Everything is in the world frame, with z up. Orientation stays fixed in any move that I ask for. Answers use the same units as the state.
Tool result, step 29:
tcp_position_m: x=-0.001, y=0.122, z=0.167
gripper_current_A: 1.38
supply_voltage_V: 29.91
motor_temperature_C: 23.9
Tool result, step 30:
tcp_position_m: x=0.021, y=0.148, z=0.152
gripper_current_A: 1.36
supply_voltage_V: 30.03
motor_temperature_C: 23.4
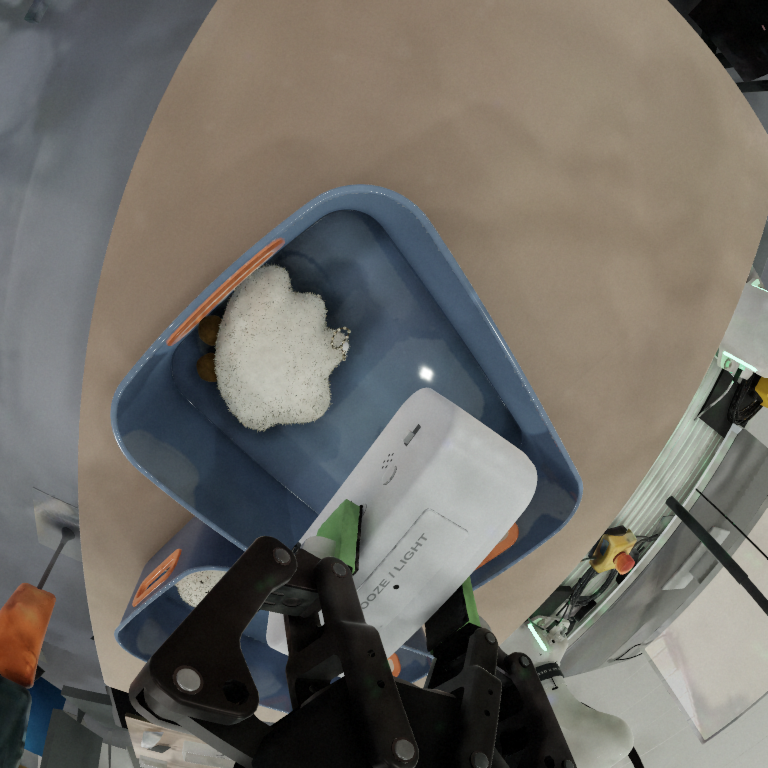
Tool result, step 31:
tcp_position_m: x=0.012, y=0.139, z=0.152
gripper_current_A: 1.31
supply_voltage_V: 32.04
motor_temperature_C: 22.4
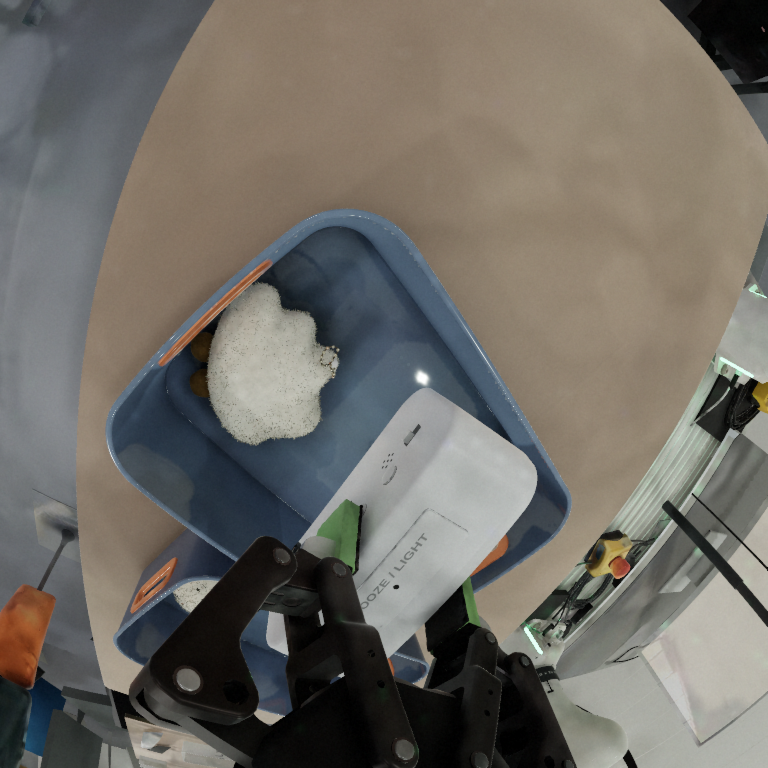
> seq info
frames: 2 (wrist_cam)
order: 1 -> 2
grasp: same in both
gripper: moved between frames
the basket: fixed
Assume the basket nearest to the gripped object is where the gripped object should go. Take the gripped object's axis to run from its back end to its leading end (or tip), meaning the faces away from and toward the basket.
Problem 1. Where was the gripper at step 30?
x=0.021, y=0.148, z=0.152
